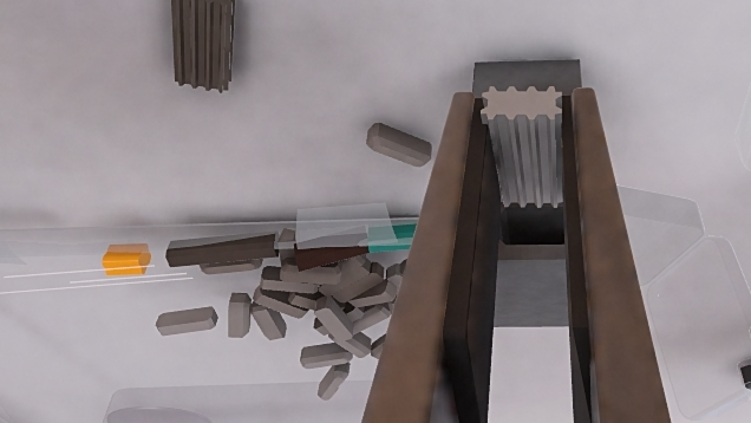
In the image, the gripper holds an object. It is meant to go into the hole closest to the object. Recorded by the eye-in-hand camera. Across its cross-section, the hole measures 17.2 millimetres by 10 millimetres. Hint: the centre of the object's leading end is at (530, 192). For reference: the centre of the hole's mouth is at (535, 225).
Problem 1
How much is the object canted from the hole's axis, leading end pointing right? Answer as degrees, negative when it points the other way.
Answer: 1

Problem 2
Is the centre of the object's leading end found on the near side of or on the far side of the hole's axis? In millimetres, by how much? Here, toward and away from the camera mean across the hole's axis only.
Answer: Near side, 0.1 mm

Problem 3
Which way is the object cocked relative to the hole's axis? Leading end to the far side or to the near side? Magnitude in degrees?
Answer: Far side, 7°

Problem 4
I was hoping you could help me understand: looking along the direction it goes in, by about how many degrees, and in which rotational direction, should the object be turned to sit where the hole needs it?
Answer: 2° counterclockwise

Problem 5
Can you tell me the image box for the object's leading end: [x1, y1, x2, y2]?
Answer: [498, 178, 563, 207]

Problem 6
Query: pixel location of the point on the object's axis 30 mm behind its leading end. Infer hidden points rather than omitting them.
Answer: (523, 120)

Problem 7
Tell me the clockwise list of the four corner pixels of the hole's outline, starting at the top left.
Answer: (499, 207), (570, 206), (572, 244), (498, 245)

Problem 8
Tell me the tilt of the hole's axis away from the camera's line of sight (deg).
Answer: 30°

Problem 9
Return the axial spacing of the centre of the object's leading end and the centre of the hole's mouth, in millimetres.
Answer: 14.2 mm

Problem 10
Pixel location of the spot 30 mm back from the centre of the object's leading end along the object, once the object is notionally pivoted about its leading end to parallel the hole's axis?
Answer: (525, 104)

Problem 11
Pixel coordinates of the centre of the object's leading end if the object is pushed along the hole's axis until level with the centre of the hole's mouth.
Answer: (533, 225)
